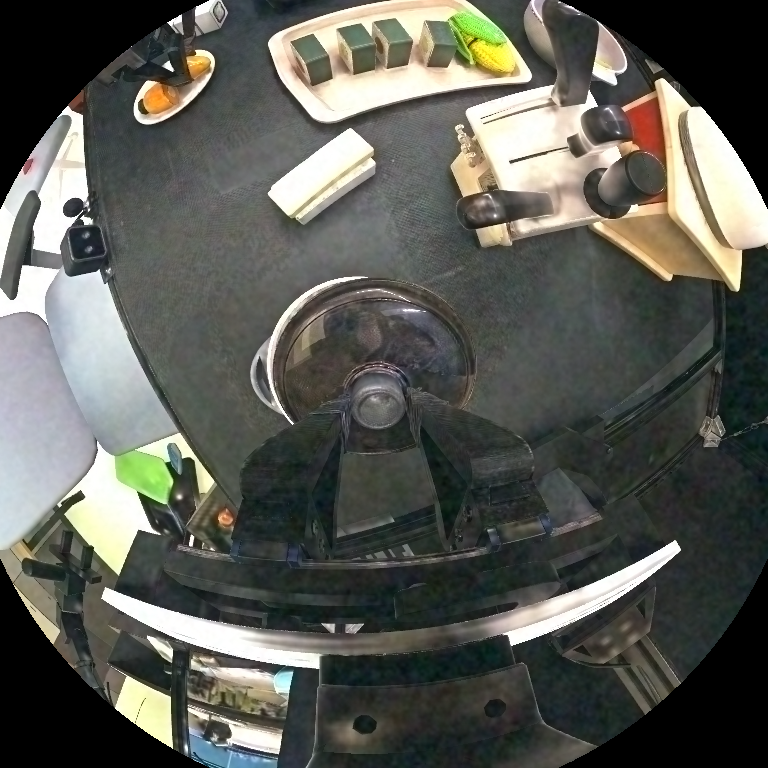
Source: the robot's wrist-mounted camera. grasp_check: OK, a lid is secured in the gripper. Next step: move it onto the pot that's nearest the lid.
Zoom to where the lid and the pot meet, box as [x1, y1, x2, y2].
[180, 170, 590, 580]
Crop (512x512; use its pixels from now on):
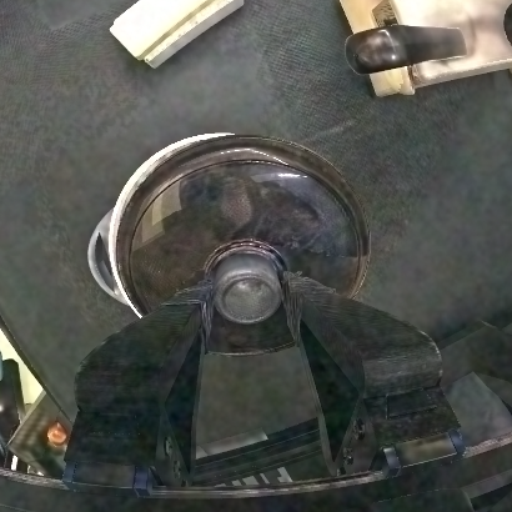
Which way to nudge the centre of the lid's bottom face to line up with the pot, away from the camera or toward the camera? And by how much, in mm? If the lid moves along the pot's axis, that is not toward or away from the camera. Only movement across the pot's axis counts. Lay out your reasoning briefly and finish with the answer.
Leading end at (244, 259), pot at (221, 253)
Gap along the axis ≈ 14.8 mm
Pushed straight on, it lands at (243, 250)
Its miss has a component of 3.9 px toward the camera
Scale that way ≈ 1.95 px/mm
Offset = 3.9 / 1.95 = 2.0 mm
Answer: 2.0 mm away
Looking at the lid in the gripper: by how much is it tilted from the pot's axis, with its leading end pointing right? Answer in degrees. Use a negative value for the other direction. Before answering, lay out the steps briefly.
Leading end at (244, 259)
30 mm back along its center line: (249, 301)
If it were straight, that would be at (246, 284)
The difference has a component of 3.5 px right
At about 2.64 px/mm, that's 3.5 / 2.64 = 1.3 mm
Its rear end leans asin(1.3 / 30) = 2° that way, so its leading end points left
Answer: -2
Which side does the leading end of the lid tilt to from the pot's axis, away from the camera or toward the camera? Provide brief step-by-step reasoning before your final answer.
If it were straight, the lid would be seen about 18° from end-on
It's seen about 32° from end-on
Its rear end leans 32 - 18 = 14° away from the camera, so its leading end points toward the camera
Answer: Toward
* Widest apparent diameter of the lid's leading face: 247 px
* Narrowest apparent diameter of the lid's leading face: 213 px
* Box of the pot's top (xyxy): [108, 132, 337, 353]
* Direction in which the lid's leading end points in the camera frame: [-0.08, -0.55, 0.83]
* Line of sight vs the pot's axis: 17 deg
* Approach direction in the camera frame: [-0.05, -0.33, 0.94]
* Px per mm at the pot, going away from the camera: 1.9
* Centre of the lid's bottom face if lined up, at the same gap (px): (220, 263)
